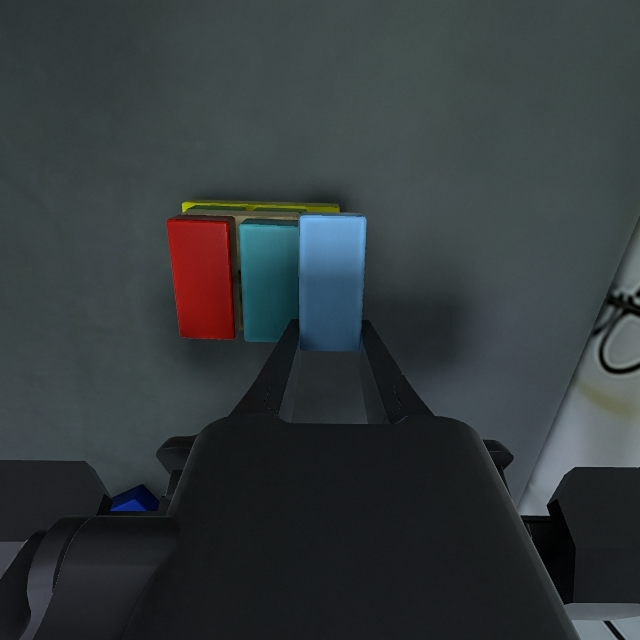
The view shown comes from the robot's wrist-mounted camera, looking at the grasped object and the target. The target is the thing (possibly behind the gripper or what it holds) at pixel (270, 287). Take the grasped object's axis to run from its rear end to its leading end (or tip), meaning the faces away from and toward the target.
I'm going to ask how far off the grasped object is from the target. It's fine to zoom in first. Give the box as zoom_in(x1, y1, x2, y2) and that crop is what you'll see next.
zoom_in(200, 90, 510, 400)
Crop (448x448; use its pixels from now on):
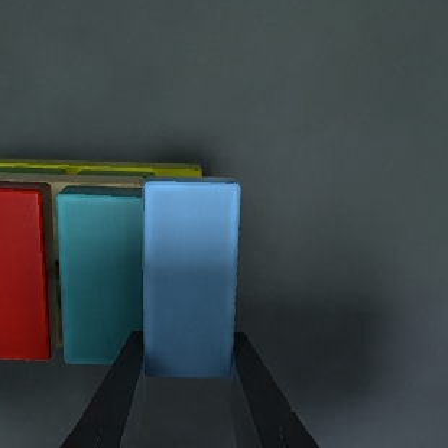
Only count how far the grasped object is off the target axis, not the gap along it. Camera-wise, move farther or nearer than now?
Farther
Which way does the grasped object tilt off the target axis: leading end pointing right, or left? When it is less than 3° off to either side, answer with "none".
none
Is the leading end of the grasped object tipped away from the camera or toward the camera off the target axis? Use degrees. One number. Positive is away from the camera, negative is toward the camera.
4
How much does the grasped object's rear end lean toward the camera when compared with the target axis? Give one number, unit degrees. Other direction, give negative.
4
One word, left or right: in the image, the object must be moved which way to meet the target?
left
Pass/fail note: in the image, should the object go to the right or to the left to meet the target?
To the left
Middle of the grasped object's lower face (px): (188, 272)
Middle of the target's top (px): (101, 286)
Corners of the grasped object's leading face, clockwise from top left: (144, 176), (235, 177), (227, 359), (146, 358)
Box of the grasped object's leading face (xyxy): [144, 176, 235, 359]
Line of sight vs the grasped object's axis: 13°
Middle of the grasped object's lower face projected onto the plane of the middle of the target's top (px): (188, 269)
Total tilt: 4°
